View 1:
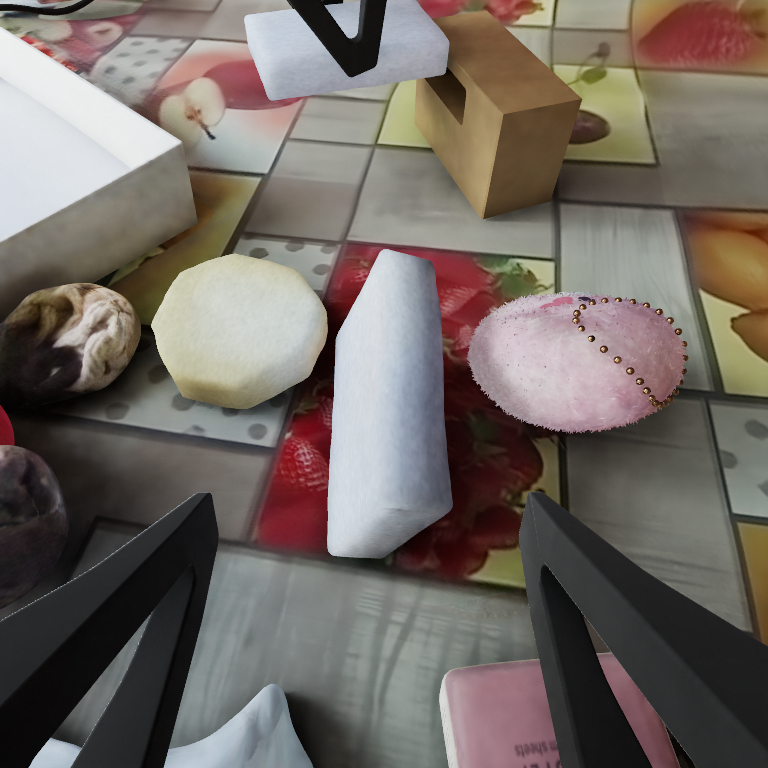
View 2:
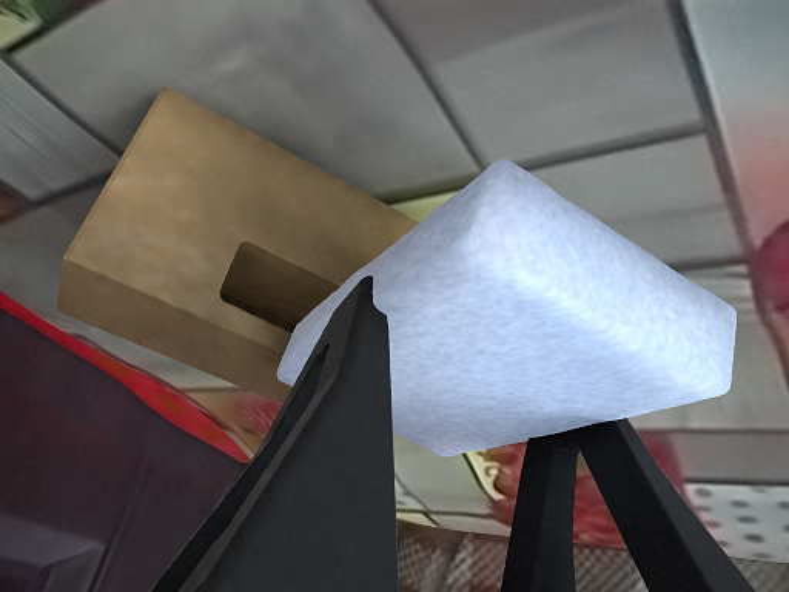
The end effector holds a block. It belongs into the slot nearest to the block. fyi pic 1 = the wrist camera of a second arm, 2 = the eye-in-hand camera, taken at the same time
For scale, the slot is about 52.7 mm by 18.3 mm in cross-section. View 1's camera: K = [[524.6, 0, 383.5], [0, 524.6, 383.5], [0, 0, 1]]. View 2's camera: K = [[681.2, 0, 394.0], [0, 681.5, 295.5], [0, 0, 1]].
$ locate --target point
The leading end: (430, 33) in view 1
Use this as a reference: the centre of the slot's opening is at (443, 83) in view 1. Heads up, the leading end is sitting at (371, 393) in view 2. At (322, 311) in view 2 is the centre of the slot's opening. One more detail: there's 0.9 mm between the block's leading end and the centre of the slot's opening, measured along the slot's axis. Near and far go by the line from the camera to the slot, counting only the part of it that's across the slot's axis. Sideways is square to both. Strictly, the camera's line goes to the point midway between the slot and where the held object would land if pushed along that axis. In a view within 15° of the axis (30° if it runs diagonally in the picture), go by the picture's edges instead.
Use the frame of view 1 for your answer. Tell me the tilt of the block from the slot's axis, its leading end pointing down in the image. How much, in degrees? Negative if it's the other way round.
1
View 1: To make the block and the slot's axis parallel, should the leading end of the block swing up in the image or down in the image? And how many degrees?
1° up
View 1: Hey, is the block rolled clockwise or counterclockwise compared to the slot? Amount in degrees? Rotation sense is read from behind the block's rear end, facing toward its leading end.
2° clockwise
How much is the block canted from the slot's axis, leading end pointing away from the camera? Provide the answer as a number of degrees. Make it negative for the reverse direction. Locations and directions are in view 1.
0
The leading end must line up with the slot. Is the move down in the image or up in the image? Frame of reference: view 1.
Down
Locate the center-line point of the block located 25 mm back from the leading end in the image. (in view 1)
(383, 39)
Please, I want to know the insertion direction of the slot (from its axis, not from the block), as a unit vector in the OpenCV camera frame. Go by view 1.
[0.94, -0.27, 0.19]
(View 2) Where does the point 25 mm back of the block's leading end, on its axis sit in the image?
(417, 372)
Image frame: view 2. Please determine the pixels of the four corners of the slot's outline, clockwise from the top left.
(242, 238), (416, 322), (399, 381), (215, 299)
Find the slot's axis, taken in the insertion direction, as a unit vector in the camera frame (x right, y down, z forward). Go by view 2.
[-0.45, 0.33, 0.83]
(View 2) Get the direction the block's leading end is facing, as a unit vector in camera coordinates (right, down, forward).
[-0.45, 0.31, 0.84]
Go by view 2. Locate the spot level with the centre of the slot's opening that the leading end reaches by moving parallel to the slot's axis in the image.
(370, 393)
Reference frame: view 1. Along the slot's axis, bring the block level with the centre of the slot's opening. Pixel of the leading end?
(431, 33)
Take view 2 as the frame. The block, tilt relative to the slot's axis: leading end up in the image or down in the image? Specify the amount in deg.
1° up
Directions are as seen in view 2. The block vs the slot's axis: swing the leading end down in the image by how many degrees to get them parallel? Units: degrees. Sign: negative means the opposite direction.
1
